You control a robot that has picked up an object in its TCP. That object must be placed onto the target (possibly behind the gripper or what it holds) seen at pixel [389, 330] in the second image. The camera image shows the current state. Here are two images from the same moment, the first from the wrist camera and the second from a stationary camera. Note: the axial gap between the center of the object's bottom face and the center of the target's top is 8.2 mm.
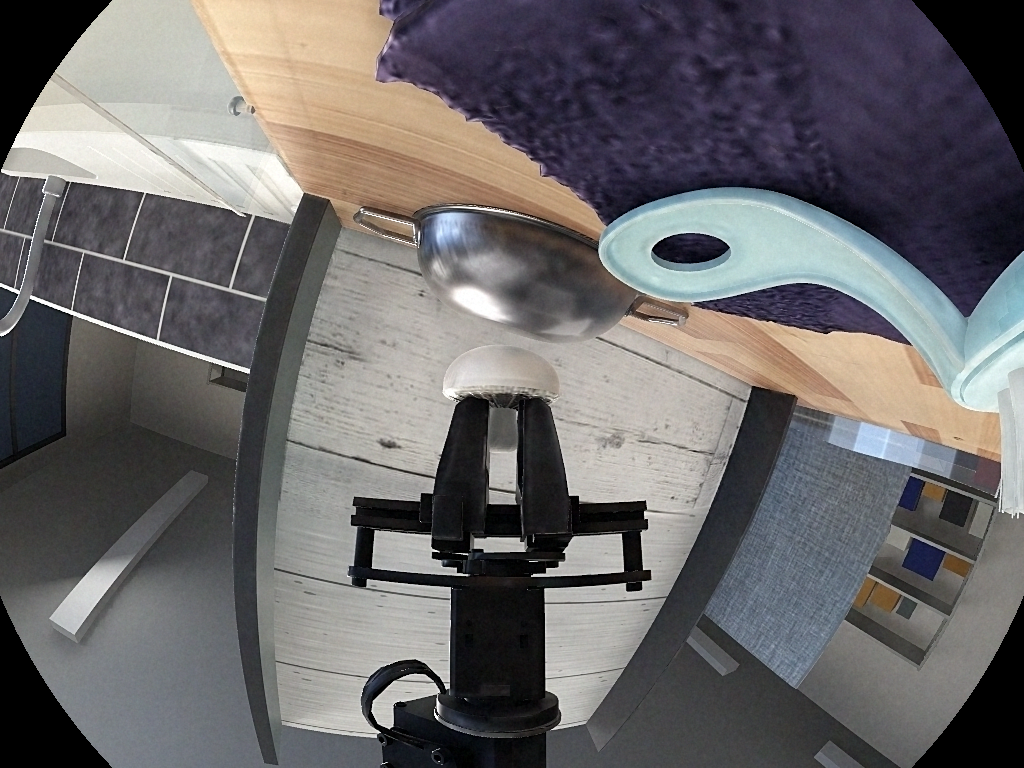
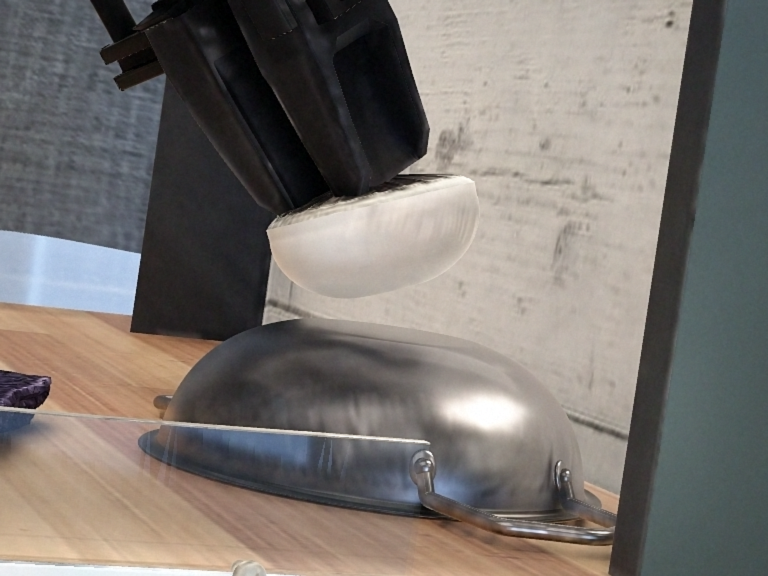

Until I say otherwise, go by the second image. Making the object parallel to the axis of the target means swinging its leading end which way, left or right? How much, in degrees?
Left, 20°

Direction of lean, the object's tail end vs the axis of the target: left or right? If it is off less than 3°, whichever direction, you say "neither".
Left

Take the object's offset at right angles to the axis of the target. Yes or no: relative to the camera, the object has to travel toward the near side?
Yes

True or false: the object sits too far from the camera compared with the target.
True

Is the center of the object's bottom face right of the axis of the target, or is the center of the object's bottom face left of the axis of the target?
Left
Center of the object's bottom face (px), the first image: (504, 350)
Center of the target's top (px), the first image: (506, 329)
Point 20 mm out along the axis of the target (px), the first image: (491, 377)
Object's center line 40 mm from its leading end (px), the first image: (498, 452)
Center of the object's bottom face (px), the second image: (388, 290)
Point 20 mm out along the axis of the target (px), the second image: (403, 236)
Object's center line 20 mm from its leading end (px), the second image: (368, 198)
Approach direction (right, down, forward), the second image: [-0.14, 0.99, 0.06]
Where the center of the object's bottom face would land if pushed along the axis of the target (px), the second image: (383, 329)
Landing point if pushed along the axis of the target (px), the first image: (510, 330)
